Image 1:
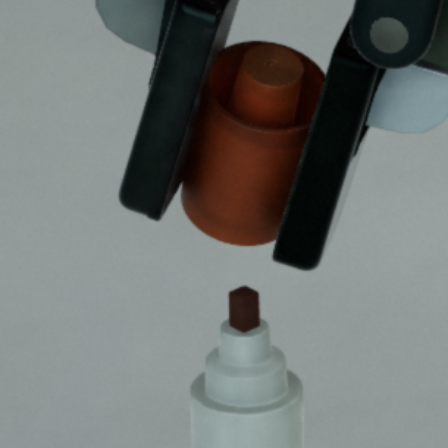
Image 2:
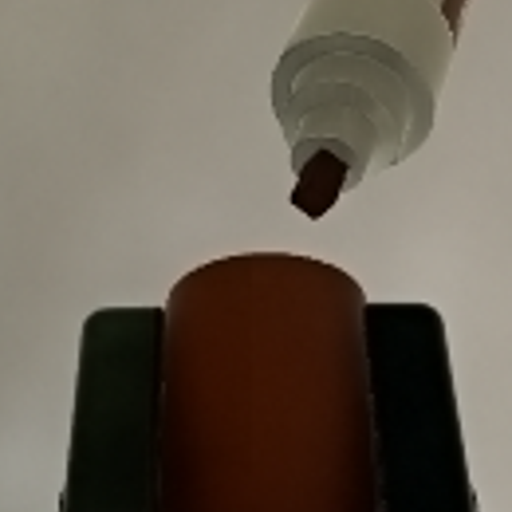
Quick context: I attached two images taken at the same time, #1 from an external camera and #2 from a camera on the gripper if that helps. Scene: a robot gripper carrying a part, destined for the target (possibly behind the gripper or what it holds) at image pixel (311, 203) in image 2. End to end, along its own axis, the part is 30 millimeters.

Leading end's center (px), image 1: (238, 204)
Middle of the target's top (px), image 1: (243, 291)
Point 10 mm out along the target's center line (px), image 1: (242, 234)
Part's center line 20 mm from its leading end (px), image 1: (261, 113)
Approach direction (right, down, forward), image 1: [0.02, 0.88, 0.47]
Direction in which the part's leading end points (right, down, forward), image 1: [-0.18, 0.66, 0.73]
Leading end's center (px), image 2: (266, 303)
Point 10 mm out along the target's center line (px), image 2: (285, 268)
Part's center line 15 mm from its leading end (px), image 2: (268, 455)
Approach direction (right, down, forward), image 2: [0.30, -0.62, 0.72]
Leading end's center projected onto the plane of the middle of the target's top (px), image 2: (307, 202)
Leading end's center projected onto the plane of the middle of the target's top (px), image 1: (240, 291)
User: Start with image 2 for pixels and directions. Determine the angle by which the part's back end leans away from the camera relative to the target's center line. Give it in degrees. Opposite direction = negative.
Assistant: 13
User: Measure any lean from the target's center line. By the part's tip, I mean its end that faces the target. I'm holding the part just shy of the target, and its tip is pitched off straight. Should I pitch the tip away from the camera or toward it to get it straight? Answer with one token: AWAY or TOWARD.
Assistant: AWAY
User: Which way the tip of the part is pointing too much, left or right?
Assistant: It points too much to the left.
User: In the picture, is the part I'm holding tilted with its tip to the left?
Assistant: Yes
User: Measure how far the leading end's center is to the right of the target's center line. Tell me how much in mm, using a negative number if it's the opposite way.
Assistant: -0.4
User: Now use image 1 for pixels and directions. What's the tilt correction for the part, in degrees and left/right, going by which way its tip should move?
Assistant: 11° right
